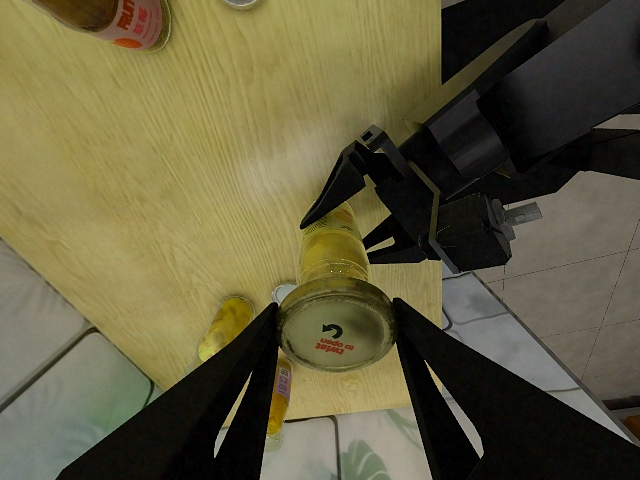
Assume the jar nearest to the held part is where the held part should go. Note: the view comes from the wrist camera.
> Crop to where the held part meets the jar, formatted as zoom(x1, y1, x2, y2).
zoom(240, 90, 500, 350)
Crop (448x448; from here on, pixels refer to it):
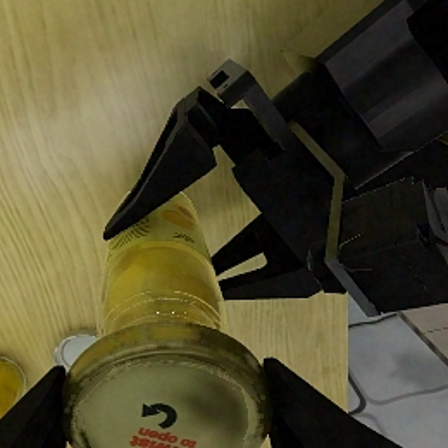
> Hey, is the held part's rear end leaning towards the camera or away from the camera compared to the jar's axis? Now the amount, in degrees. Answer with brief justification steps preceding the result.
Leading end at [164, 401]
10 mm back along its center line: [166, 432]
If it were straight, that would be at [166, 432]
The difference has a component of 0.0 px towards the camera
At about 2.62 px/mm, that's 0.0 / 2.62 = 0.0 mm
Its rear end leans asin(0.0 / 10) = 0° that way
Answer: 0°
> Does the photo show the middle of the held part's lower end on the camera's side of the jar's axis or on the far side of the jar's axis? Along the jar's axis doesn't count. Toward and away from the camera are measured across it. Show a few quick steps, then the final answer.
Leading end at [164, 401], jar at [163, 366]
Gap along the axis ≈ 31.6 mm
Pushed straight on, it lands at [160, 328]
Its miss has a component of 38.0 px towards the camera
Scale that way ≈ 2.14 px/mm
Offset = 38.0 / 2.14 = 17.8 mm
Answer: Camera's side
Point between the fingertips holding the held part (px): [163, 378]
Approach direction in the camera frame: [0.01, -0.48, 0.88]
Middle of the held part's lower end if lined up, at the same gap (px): [168, 442]
